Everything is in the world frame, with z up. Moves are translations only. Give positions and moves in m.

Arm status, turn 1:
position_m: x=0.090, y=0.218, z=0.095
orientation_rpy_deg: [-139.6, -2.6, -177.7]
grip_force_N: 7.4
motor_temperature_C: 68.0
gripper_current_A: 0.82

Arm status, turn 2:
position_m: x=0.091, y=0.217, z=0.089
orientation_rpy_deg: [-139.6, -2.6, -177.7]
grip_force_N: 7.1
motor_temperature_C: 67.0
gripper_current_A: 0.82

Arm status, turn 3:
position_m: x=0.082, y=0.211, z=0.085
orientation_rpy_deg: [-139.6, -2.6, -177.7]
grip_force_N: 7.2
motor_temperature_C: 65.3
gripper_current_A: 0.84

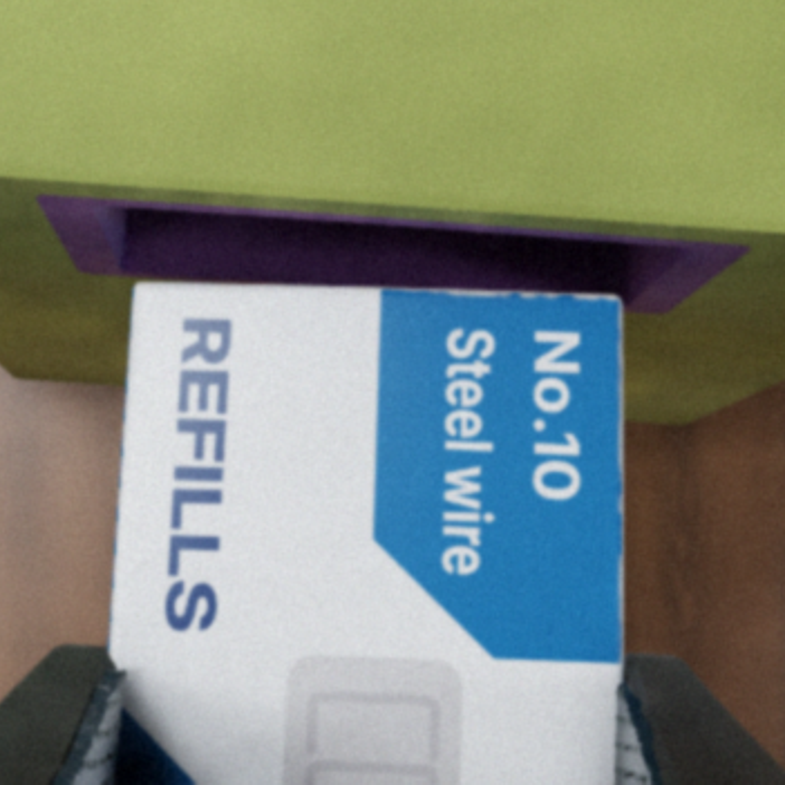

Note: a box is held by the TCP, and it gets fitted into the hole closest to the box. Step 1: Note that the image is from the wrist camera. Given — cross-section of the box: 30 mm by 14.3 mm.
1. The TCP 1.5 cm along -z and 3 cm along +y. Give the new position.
x=0.082, y=0.241, z=0.070
